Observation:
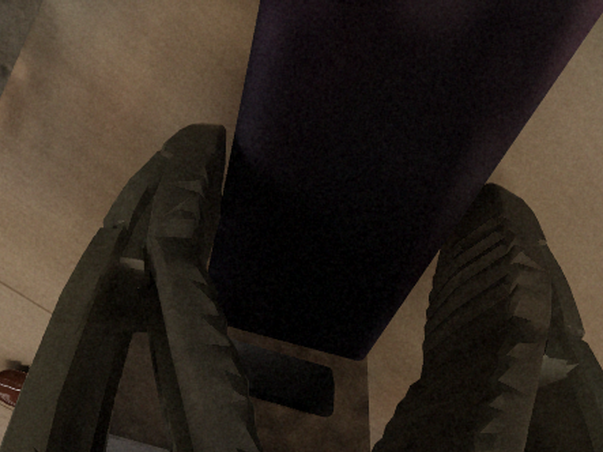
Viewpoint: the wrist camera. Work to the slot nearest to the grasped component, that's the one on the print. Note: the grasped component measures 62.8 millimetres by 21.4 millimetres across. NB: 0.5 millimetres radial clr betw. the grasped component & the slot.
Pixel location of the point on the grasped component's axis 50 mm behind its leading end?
[327, 220]
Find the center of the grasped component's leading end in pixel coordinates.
[284, 322]
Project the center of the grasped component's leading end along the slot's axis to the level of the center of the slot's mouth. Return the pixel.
[274, 346]
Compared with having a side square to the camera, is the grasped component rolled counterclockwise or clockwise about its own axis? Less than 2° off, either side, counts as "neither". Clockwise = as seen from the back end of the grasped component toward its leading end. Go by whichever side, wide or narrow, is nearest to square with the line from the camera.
Counterclockwise
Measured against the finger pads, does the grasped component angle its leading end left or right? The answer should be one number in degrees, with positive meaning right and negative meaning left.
-1
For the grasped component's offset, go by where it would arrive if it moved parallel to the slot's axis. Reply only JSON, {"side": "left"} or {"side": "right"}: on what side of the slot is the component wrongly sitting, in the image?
{"side": "right"}
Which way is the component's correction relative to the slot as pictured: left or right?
Left
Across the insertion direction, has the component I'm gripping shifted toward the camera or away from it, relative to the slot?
It has shifted away from the camera.
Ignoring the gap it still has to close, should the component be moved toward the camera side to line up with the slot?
Yes
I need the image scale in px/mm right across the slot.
2.6
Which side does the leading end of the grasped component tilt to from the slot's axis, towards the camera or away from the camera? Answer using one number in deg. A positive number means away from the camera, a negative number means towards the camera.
1
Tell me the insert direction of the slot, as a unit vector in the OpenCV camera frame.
[-0.25, 0.73, 0.64]
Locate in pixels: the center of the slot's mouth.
[254, 370]
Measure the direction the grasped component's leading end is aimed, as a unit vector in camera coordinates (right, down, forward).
[-0.24, 0.71, 0.66]
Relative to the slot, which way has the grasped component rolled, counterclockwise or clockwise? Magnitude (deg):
Counterclockwise, 1°
